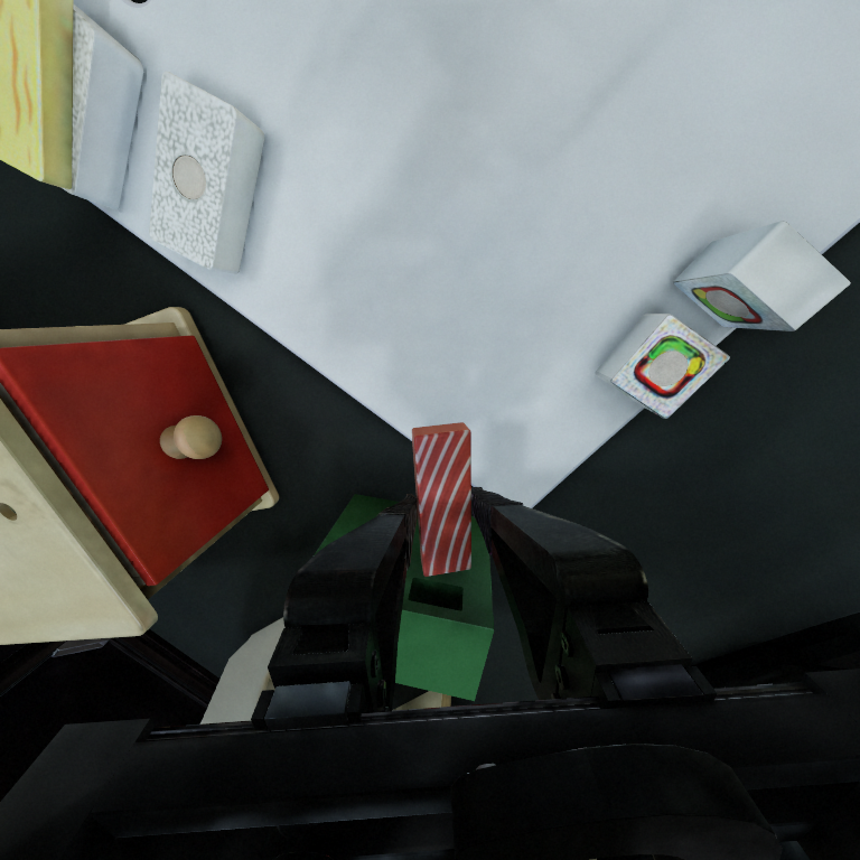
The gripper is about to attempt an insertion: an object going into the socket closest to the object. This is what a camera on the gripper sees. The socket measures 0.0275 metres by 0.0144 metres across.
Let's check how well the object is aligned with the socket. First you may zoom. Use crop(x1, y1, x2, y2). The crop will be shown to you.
crop(300, 350, 560, 610)
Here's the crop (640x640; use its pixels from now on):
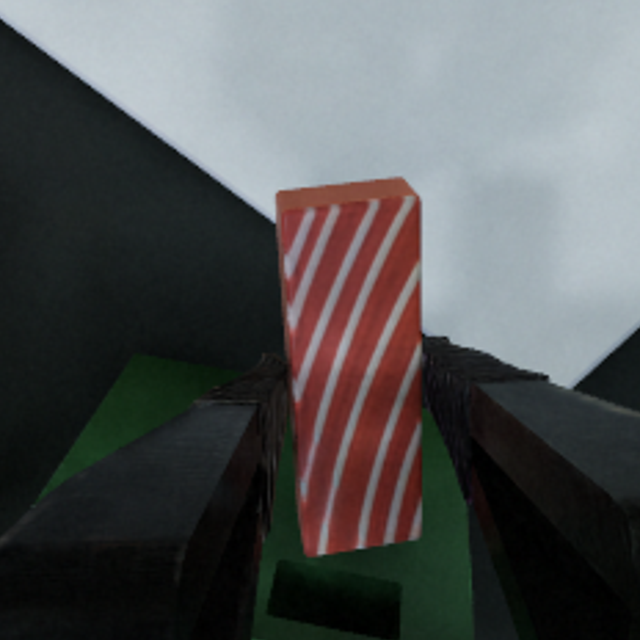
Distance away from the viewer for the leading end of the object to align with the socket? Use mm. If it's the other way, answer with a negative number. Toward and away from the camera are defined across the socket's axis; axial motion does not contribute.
-4
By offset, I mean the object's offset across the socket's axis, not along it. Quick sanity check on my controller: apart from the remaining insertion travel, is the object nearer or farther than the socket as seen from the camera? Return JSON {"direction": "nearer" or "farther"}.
{"direction": "farther"}
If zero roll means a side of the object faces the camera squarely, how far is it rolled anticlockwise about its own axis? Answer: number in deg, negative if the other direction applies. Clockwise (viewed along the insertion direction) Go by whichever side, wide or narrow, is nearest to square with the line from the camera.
10
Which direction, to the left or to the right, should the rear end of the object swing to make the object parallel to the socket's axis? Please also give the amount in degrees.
10° right
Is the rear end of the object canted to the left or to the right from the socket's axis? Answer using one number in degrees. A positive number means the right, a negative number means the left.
-10
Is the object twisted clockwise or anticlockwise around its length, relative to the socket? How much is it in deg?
17° anticlockwise
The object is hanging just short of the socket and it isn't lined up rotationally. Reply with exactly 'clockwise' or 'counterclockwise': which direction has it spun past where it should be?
counterclockwise
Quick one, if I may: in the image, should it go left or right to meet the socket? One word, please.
left
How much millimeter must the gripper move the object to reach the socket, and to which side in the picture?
2 mm to the left
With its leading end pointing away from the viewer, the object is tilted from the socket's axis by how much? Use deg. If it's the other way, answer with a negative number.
0
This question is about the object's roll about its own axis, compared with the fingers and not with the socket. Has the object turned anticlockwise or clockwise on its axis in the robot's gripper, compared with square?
anticlockwise
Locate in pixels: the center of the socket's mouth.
[335, 598]
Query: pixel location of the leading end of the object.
[358, 529]
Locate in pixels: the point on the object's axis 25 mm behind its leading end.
[354, 430]
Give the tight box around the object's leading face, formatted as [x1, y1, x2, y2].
[297, 502, 422, 560]
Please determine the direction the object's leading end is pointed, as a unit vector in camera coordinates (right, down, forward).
[0.05, 0.94, 0.34]
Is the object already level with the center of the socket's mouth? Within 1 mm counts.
no
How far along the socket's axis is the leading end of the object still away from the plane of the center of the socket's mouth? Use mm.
15 mm
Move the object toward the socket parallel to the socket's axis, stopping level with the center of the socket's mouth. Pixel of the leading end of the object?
[349, 584]
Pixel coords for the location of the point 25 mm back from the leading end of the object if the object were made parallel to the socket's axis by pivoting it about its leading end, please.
[375, 432]
